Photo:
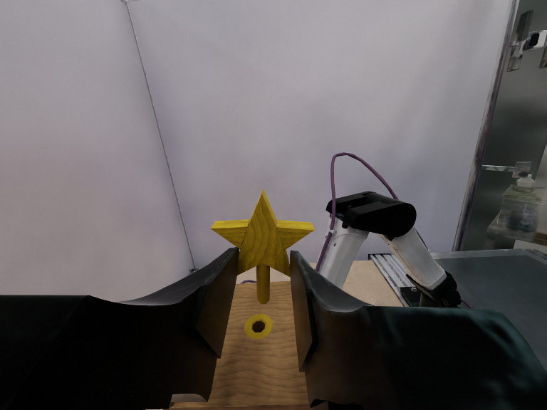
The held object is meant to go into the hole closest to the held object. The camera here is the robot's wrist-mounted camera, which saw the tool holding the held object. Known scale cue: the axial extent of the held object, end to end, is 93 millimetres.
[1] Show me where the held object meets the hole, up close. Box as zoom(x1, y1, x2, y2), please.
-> zoom(210, 240, 310, 340)
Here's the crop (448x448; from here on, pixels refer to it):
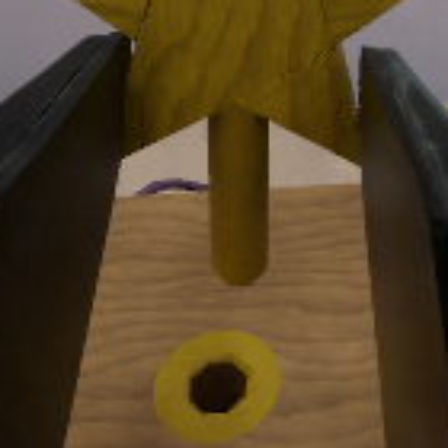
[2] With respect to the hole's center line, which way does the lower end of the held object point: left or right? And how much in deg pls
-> Left, 5 deg
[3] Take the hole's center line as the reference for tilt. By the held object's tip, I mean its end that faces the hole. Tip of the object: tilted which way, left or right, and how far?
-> 5° to the left
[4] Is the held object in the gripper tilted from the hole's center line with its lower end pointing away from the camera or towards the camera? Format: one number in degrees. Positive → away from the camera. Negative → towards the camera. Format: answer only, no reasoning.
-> +5
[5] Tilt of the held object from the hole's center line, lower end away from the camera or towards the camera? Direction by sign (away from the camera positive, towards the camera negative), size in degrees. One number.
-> +5
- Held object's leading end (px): (240, 269)
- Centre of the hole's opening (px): (217, 383)
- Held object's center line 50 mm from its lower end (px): (237, 35)
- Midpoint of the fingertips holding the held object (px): (235, 29)
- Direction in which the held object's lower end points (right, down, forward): [-0.01, 0.93, 0.38]
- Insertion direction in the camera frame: [0.10, 0.94, 0.32]
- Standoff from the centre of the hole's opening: 26.0 mm
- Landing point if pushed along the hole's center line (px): (255, 378)
